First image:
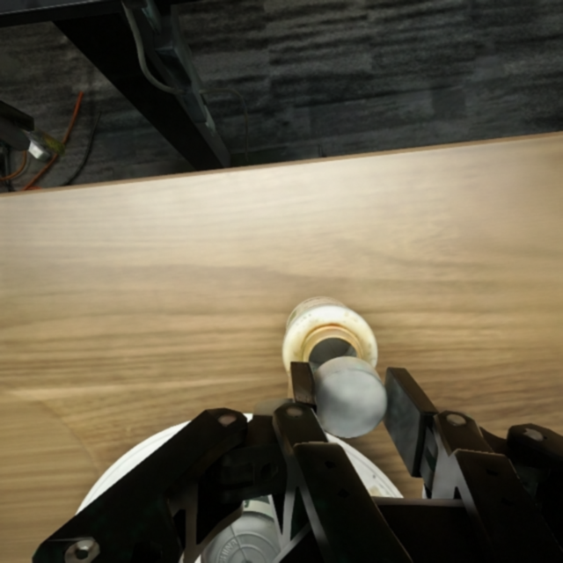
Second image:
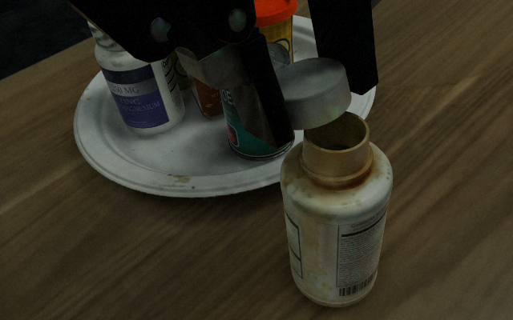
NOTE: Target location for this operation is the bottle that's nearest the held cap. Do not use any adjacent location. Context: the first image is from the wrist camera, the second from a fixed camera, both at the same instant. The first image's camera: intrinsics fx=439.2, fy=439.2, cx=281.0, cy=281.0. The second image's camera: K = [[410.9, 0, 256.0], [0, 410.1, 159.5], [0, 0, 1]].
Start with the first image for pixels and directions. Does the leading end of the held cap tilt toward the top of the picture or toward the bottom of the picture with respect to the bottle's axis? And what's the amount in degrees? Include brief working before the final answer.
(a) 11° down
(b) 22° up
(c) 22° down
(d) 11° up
Leading end at [344, 390]
10 mm back along its center line: [349, 403]
If it were straight, that would be at [347, 397]
The difference has a component of 5.2 px toward the bottom of the picture
At about 2.81 px/mm, that's 5.2 / 2.81 = 1.9 mm
Its back end leans asin(1.9 / 10) = 11° that way, so its leading end points toward the top of the picture
Answer: d

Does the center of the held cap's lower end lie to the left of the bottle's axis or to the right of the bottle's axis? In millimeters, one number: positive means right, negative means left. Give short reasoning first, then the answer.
Leading end at [344, 390], bottle at [333, 362]
Gap along the axis ≈ 7.5 mm
Pushed straight on, it lands at [342, 385]
Its miss has a component of 8.7 px right
Scale that way ≈ 2.55 px/mm
Offset = 8.7 / 2.55 = 3.4 mm
Answer: 3.4

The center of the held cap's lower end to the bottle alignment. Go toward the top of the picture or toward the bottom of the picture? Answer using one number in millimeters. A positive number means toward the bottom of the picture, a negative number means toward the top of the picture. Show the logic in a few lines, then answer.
Leading end at [344, 390], bottle at [333, 362]
Gap along the axis ≈ 7.5 mm
Pushed straight on, it lands at [342, 385]
Its miss has a component of 22.4 px toward the bottom of the picture
Scale that way ≈ 2.53 px/mm
Offset = 22.4 / 2.53 = 8.9 mm
Answer: -8.9

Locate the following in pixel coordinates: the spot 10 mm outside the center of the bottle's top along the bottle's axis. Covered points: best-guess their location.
[336, 368]

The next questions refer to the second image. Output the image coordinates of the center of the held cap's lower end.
[310, 106]

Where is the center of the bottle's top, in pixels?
[336, 129]

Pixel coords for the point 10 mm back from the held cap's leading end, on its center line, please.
[304, 81]

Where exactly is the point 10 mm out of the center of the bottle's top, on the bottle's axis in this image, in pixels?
[336, 106]

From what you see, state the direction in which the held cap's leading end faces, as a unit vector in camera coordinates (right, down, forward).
[0.29, 0.74, 0.61]

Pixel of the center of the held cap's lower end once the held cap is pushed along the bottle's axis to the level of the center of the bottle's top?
[310, 123]

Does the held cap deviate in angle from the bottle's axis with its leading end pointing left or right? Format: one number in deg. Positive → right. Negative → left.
11

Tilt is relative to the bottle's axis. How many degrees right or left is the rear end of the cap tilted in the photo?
11° left.

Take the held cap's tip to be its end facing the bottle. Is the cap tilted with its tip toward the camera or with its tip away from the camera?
It's tilted 4° with its tip toward the camera.

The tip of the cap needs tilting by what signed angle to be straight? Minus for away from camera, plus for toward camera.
-4°
